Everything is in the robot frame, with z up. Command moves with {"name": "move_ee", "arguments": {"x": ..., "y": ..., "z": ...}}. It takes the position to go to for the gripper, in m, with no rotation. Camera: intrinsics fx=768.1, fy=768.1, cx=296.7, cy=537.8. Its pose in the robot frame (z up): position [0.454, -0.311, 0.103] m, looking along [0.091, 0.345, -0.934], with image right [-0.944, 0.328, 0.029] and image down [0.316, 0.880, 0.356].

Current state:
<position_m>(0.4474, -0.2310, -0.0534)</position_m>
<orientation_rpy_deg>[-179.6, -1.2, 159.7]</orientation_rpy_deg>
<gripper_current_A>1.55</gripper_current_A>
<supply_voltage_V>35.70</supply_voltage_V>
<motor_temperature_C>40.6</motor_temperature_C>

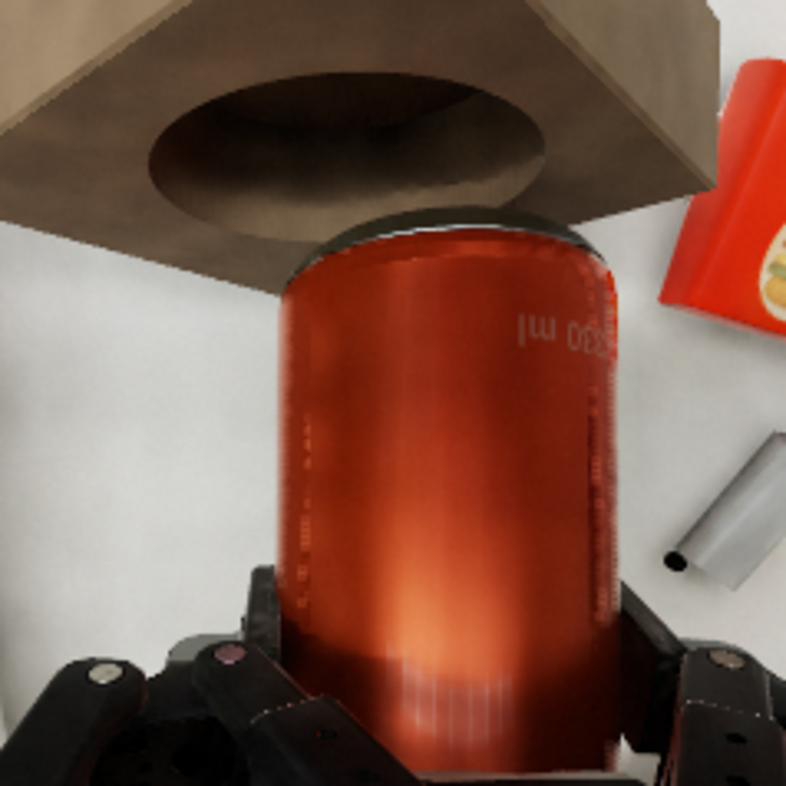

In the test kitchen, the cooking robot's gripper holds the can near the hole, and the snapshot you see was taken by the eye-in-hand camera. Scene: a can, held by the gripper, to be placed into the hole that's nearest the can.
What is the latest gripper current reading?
1.55 A

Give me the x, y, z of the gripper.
(0.4474, -0.2310, -0.0534)

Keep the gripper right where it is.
{"name": "move_ee", "arguments": {"x": 0.4474, "y": -0.2310, "z": -0.0534}}
